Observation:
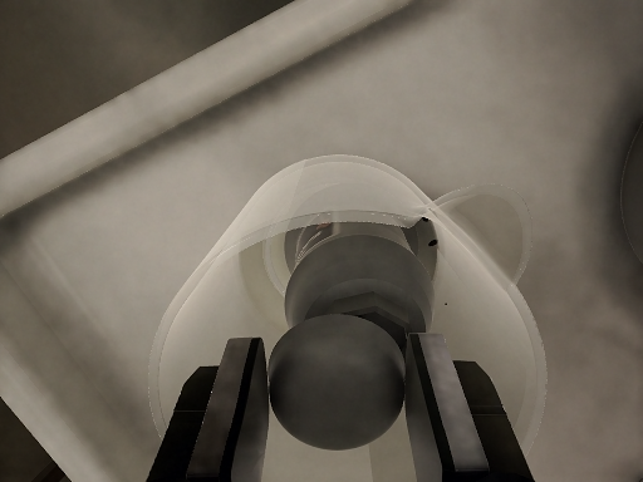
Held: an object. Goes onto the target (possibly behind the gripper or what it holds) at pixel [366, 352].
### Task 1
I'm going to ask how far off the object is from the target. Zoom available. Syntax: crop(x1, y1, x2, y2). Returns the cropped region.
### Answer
crop(230, 220, 490, 480)
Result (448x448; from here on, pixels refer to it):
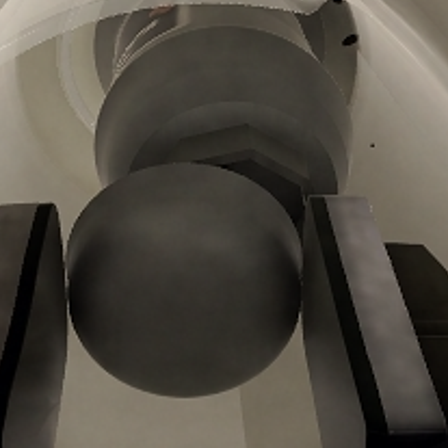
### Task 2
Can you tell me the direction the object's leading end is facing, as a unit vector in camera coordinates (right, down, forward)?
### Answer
[0.01, -0.39, 0.92]
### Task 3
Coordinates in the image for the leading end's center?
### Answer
(183, 265)
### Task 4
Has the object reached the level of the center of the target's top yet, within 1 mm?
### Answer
no
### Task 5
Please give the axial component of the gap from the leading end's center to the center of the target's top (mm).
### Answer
6.5 mm
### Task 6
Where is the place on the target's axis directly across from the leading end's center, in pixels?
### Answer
(239, 257)
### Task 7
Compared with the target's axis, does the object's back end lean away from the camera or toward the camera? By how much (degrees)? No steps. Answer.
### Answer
away, 3°
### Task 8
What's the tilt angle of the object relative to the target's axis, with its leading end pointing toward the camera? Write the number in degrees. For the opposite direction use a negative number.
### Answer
3
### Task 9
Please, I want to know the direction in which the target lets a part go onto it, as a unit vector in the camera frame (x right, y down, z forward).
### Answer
[0.00, -0.35, 0.94]
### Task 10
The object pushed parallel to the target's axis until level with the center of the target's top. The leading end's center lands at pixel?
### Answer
(182, 237)
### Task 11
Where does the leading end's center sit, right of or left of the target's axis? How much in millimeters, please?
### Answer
left, 7.1 mm
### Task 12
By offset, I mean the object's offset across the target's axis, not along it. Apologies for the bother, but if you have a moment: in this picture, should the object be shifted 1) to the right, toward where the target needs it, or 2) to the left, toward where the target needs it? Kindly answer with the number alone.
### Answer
1
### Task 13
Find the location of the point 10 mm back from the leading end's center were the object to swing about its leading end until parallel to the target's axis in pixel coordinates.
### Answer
(186, 314)
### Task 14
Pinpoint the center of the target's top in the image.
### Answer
(235, 229)
